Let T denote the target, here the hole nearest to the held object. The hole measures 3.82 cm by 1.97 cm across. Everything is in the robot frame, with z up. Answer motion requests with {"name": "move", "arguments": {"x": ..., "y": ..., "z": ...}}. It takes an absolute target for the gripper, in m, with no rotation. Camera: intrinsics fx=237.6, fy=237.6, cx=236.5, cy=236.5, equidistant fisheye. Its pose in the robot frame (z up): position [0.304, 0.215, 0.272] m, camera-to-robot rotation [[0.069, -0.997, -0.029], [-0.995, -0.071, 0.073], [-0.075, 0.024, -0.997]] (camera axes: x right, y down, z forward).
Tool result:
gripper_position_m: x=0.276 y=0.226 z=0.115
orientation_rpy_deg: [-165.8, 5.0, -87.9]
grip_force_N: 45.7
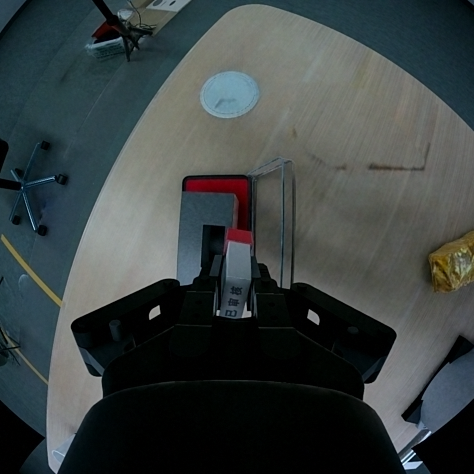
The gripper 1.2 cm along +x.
{"name": "move", "arguments": {"x": 0.288, "y": 0.226, "z": 0.115}}
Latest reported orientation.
[-165.8, 5.0, -87.9]
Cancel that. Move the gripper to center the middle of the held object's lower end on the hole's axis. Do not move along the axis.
{"name": "move", "arguments": {"x": 0.276, "y": 0.247, "z": 0.115}}
